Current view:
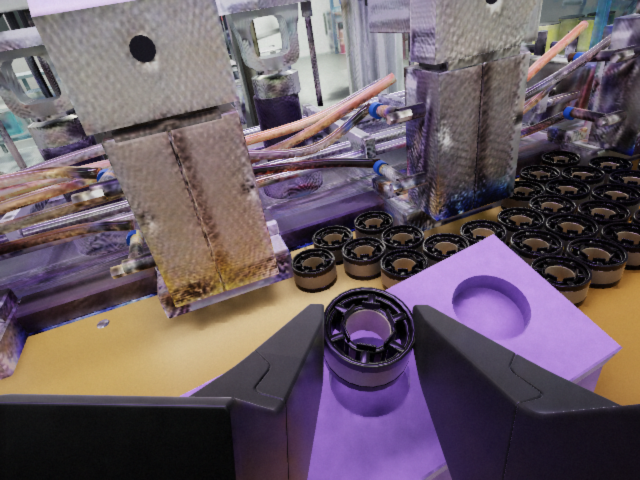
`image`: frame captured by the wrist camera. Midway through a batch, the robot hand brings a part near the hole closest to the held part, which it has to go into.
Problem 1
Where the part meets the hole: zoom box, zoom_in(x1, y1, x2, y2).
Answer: zoom_in(280, 280, 470, 470)
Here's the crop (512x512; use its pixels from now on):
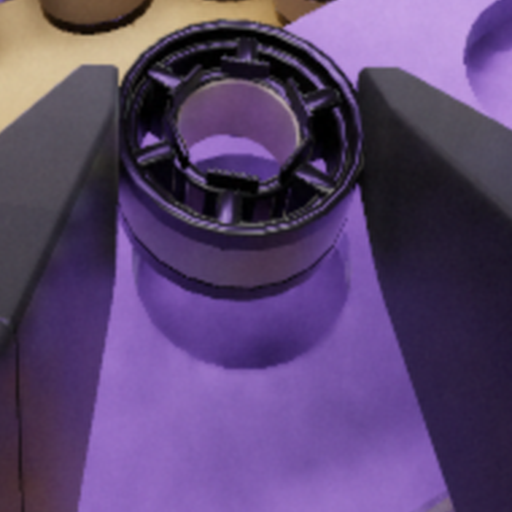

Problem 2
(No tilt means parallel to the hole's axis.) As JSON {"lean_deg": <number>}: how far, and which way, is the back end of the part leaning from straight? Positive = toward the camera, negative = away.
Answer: {"lean_deg": -5}

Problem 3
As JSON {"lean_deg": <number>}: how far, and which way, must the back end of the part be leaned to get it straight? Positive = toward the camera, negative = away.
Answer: {"lean_deg": 5}

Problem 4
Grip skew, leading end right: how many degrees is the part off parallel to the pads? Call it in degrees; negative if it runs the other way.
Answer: 0

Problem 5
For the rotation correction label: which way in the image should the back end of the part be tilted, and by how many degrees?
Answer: Left, 5°

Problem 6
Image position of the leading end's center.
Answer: (229, 187)

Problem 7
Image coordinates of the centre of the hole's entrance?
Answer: (240, 254)

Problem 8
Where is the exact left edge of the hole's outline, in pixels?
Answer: (131, 254)

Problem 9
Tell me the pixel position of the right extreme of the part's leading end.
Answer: (346, 192)

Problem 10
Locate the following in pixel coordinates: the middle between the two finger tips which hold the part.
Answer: (222, 114)

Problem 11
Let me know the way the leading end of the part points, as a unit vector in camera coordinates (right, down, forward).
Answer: [0.01, 0.71, 0.71]

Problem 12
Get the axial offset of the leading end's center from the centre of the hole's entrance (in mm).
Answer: 18 mm

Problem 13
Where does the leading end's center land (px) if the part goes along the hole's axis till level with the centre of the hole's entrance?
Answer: (232, 250)
